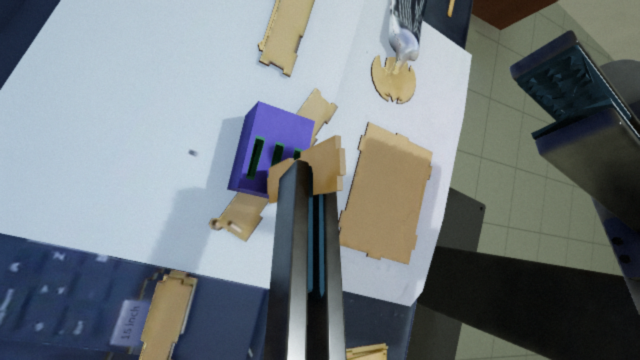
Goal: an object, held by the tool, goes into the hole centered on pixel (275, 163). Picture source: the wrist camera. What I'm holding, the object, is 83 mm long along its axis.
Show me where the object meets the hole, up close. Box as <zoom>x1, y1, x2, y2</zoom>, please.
<zoom>200, 110, 370, 280</zoom>
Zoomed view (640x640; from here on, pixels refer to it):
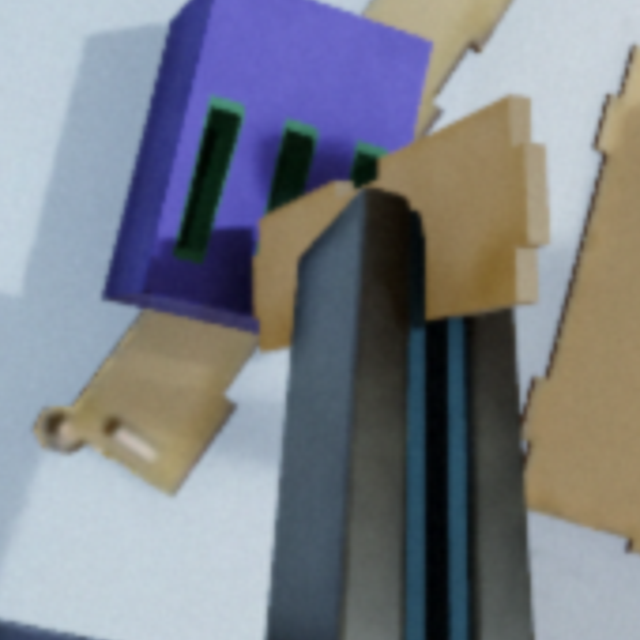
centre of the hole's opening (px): (285, 201)
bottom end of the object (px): (261, 287)
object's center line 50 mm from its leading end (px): (394, 242)
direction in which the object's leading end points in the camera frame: [-0.46, 0.13, 0.88]
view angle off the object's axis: 20 degrees
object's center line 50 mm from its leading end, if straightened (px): (379, 271)

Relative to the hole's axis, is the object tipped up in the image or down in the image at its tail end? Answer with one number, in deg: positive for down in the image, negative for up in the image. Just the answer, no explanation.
-3

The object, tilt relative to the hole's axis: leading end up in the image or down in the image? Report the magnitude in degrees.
down, 3 degrees

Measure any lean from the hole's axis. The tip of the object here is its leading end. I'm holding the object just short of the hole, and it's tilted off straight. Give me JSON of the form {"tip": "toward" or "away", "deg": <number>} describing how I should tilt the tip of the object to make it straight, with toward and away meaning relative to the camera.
{"tip": "away", "deg": 3}

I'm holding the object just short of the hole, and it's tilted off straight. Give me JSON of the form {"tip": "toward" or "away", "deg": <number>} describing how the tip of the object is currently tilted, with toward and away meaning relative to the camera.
{"tip": "toward", "deg": 3}

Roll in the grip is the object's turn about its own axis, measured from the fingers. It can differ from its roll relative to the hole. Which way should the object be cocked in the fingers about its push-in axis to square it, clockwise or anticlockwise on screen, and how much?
clockwise, 12°

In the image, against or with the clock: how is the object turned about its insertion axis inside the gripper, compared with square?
against the clock

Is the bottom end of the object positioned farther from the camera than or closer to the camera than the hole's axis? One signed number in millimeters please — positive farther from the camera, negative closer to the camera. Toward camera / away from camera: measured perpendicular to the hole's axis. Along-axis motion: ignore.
-8
